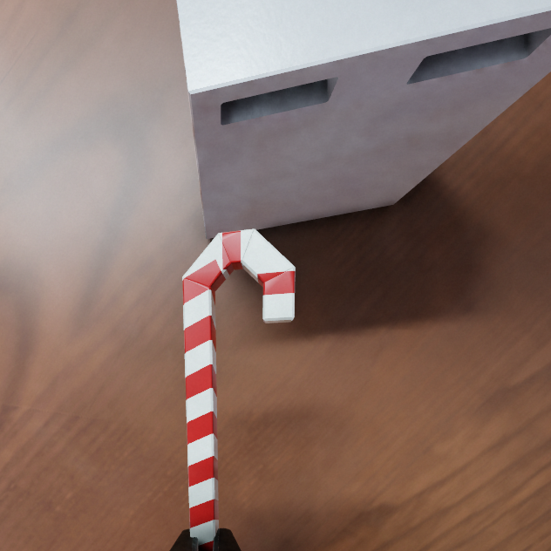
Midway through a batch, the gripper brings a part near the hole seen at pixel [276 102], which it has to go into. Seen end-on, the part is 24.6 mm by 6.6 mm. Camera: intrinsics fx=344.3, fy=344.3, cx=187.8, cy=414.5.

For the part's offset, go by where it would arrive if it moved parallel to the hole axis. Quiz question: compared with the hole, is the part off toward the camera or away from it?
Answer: Toward it

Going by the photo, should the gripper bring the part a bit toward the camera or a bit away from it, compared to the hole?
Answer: A bit away from the camera, 12.2 mm.

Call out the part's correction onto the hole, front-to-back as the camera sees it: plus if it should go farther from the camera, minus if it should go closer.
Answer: +12.2 mm

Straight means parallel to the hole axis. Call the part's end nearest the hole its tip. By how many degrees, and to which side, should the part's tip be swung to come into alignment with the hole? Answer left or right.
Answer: 6 degrees, left

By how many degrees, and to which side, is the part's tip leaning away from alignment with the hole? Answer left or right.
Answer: 6 degrees, right

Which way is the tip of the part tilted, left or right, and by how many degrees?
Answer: Right, 6 degrees

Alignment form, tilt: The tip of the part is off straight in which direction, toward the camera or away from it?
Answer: The tip is off straight by 2° away from the camera.

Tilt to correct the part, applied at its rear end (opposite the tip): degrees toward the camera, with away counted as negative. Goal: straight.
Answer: -2°

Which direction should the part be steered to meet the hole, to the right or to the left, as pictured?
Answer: It should be steered to the right.

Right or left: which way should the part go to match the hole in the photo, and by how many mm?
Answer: Right, 11.3 mm

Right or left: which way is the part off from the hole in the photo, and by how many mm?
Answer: Left, 11.3 mm
